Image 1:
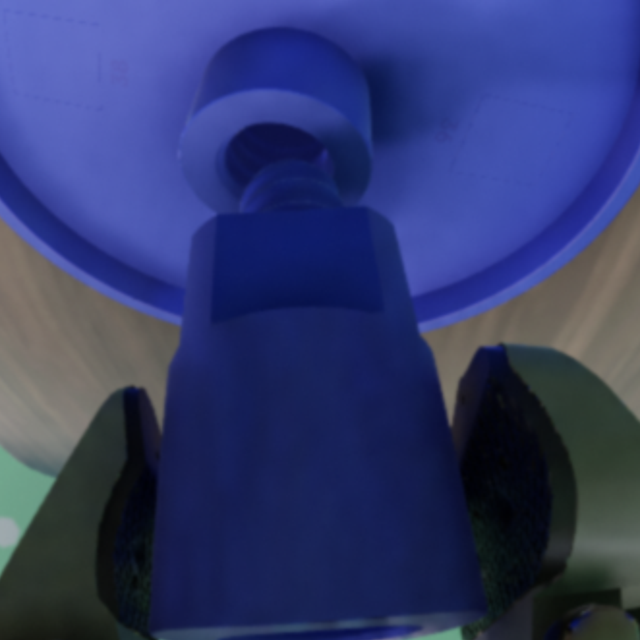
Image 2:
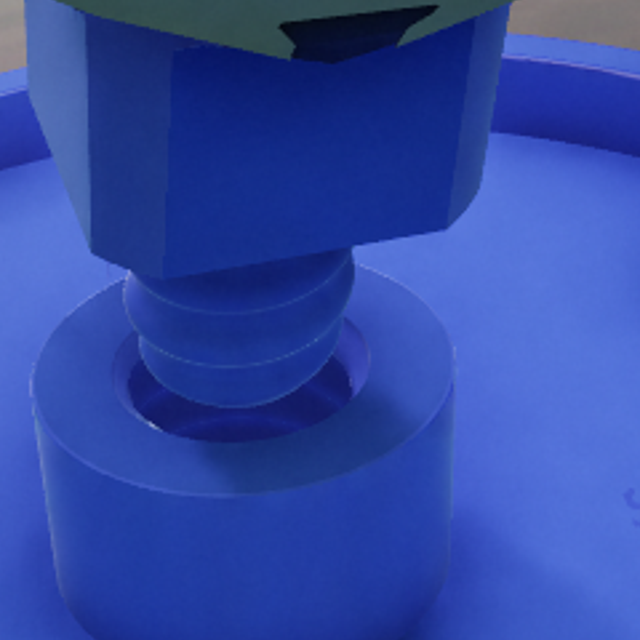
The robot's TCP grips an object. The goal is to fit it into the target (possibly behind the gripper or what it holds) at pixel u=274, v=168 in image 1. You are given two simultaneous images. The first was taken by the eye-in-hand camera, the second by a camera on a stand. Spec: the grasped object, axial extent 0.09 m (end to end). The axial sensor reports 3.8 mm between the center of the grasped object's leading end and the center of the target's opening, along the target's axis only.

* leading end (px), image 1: (290, 188)
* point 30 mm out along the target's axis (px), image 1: (259, 276)
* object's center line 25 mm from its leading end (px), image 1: (295, 275)
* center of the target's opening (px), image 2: (242, 363)
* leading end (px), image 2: (229, 357)
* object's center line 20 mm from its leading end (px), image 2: (238, 194)
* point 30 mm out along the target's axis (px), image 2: (228, 102)
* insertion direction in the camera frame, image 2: [0.15, 0.74, 0.65]
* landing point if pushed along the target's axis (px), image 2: (231, 388)
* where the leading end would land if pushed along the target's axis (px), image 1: (291, 176)

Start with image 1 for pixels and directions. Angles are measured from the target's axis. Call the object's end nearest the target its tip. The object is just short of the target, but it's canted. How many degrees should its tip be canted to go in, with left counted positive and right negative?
-6°

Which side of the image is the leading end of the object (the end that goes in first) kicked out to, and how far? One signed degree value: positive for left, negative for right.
6°

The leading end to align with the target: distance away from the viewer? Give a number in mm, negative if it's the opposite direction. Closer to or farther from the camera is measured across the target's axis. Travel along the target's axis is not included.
-1.8

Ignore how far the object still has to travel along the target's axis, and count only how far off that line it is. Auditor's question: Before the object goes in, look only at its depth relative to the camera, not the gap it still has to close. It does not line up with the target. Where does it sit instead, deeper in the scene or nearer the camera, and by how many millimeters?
Deeper in the scene, 1.8 mm

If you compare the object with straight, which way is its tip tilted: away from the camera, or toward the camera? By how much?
Away from the camera, 4 degrees

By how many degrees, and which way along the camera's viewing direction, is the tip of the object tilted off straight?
4° away from the camera

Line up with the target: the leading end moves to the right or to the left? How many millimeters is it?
left, 4.0 mm

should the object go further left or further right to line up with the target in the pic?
further left

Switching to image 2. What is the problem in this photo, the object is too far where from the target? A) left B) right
A

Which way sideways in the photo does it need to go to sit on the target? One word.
right
